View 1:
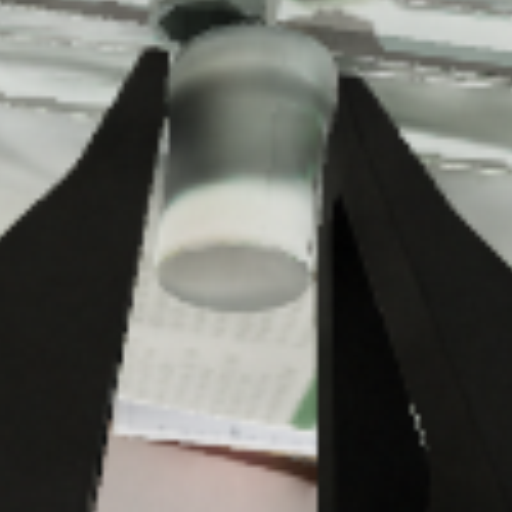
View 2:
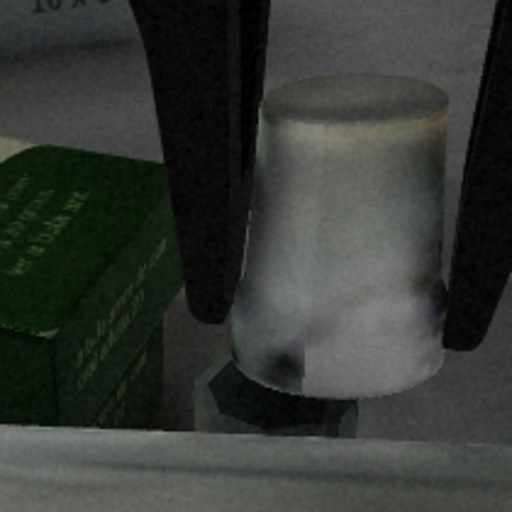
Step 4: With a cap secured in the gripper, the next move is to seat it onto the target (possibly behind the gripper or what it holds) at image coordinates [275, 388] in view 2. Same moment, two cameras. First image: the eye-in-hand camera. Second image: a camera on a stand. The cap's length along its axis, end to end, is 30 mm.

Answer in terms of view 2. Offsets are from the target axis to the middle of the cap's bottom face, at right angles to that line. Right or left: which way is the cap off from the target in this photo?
It's off to the right.
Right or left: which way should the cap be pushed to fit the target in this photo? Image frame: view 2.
It should be pushed to the left.
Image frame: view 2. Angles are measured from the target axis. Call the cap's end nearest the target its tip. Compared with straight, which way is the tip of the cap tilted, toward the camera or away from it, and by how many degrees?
Toward the camera, 10°
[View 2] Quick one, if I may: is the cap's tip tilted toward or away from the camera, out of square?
Toward
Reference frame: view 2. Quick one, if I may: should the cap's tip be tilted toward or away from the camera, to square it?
Away
